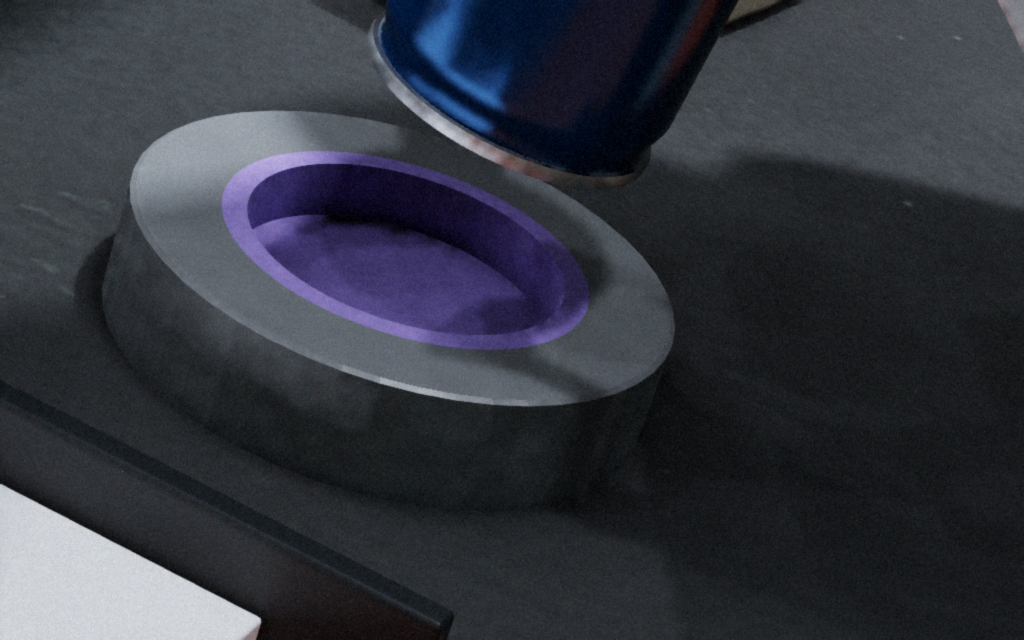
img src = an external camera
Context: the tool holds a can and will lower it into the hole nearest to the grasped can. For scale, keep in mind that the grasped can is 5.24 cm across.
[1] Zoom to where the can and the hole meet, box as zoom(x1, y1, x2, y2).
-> zoom(100, 0, 730, 630)
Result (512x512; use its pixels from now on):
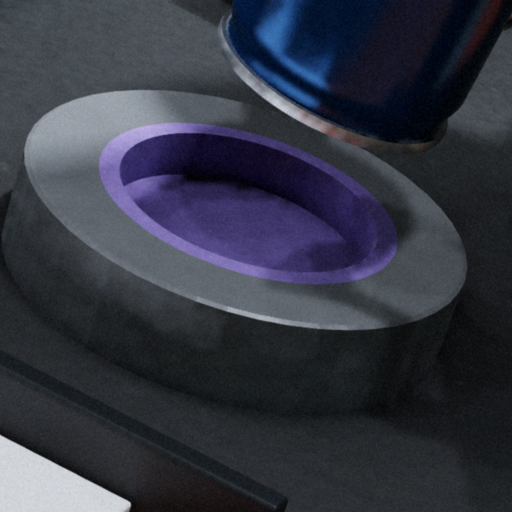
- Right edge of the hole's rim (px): (377, 241)
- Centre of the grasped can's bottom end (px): (330, 81)
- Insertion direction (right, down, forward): [-0.29, 0.84, 0.45]
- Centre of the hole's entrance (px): (249, 200)
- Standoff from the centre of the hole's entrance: 33 mm
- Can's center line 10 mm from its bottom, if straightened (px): (344, 39)
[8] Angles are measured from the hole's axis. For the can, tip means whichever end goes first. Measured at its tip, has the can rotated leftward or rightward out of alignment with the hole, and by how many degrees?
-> Leftward, 8°
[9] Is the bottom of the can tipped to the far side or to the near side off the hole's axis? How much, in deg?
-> 0 deg
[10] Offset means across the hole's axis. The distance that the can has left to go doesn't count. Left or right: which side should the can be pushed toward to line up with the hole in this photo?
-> left
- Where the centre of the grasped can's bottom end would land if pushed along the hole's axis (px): (285, 219)
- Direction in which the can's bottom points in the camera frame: [-0.42, 0.79, 0.44]
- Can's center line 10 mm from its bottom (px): (351, 41)
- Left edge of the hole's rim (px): (122, 158)
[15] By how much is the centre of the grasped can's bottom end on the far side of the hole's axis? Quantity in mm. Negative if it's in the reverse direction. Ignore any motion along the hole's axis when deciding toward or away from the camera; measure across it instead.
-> -4
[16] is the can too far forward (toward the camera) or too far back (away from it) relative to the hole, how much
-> too far forward, 4 mm
